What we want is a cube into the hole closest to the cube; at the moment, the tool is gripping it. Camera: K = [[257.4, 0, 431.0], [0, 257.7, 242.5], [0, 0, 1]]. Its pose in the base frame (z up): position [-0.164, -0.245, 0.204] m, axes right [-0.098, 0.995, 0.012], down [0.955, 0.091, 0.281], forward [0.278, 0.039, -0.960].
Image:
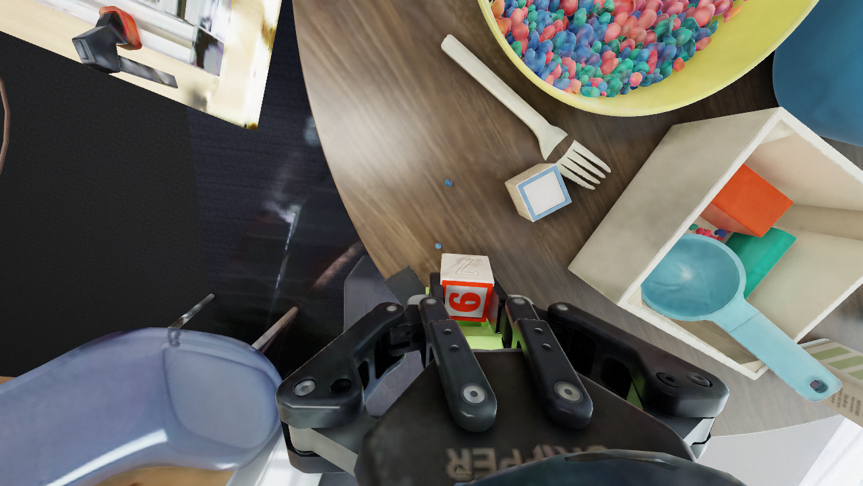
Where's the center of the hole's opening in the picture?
x=460, y=308
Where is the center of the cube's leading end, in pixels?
x=461, y=305
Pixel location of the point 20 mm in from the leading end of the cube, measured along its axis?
x=464, y=280
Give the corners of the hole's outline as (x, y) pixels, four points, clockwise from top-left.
x=436, y=292, x=480, y=293, x=489, y=326, x=437, y=326
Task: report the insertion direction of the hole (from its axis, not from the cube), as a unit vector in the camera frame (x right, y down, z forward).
[-0.03, 0.88, 0.47]
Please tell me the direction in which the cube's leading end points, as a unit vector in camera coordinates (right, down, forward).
[-0.04, 0.89, 0.46]
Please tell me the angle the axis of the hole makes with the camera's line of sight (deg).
49
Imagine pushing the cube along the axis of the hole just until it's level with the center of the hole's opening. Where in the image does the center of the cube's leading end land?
x=460, y=307
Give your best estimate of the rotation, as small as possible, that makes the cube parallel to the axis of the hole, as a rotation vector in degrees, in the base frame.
[0, 0, 1]
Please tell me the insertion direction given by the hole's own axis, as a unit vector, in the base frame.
[0.98, 0.07, -0.20]
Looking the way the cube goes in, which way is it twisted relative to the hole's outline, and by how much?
Clockwise, 4°
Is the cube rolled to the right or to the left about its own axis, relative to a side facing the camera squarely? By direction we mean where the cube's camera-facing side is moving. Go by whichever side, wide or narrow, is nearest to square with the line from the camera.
Right
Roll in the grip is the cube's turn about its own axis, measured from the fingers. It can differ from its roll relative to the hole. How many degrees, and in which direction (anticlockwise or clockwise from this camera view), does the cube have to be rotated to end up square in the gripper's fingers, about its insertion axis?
6°, anticlockwise
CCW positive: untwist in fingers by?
+6°
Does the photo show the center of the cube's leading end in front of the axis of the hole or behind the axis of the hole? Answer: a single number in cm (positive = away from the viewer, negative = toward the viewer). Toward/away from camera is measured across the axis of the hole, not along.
0.07
